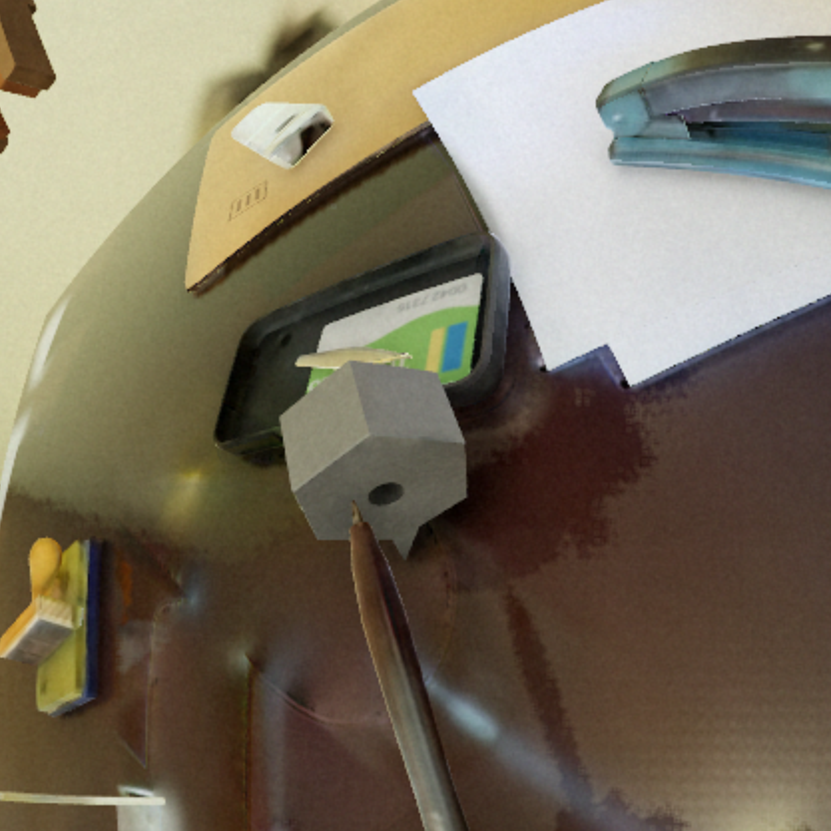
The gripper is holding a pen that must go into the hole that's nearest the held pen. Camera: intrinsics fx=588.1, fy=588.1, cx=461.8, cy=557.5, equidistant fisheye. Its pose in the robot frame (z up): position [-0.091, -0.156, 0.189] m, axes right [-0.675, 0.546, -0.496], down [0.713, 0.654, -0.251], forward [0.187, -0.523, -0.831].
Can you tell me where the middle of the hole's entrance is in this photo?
(386, 494)

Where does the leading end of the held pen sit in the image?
(353, 501)

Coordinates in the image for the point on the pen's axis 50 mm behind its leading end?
(402, 681)

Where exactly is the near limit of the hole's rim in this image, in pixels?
(383, 483)

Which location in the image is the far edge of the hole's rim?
(388, 504)

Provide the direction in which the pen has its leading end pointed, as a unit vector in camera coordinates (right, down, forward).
[-0.30, -0.86, 0.41]

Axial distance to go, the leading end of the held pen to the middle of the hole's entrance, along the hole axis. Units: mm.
2.3 mm

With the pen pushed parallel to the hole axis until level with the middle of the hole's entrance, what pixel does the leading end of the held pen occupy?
(351, 494)

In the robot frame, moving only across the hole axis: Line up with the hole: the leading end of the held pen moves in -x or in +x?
-x

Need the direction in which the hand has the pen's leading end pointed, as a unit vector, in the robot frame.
[-0.33, -0.94, 0.02]

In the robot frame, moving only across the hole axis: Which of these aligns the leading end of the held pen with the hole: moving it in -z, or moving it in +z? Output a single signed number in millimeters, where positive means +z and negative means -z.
-8.4

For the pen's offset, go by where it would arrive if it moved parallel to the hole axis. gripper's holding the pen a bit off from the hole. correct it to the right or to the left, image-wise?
to the right

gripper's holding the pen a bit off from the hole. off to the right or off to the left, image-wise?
to the left

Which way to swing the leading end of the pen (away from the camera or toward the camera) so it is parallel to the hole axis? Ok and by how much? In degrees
away, 1°

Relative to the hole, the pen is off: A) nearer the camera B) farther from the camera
A

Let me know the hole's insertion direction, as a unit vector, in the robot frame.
[-0.33, -0.95, 0.00]

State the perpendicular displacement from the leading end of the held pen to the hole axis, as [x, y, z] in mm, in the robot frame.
[-5.2, 1.8, -8.4]
